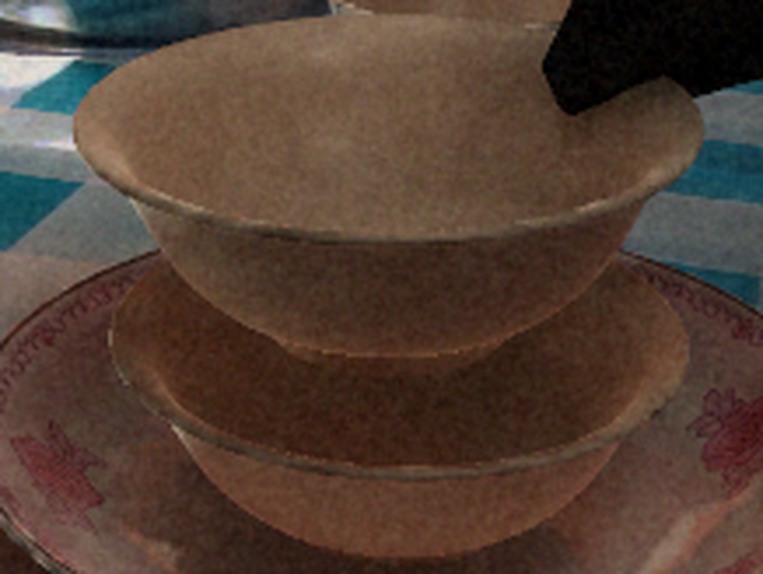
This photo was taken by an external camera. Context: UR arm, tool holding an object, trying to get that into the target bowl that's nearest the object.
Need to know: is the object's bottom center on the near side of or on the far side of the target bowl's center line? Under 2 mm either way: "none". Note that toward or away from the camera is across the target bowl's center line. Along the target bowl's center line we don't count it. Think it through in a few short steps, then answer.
Bottom at [391, 318], target bowl at [404, 323]
Gap along the axis ≈ 2.9 mm
Pushed straight in, it lands at [391, 331]
Its miss has a component of 8.5 px to the near side
Scale that way ≈ 2.31 px/mm
Offset = 8.5 / 2.31 = 3.7 mm
Final answer: near side
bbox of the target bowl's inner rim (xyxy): [135, 215, 667, 465]
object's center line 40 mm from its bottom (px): [390, 125]
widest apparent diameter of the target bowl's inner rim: 533 px
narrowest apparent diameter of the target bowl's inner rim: 249 px
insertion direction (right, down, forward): [-0.04, 0.84, 0.54]
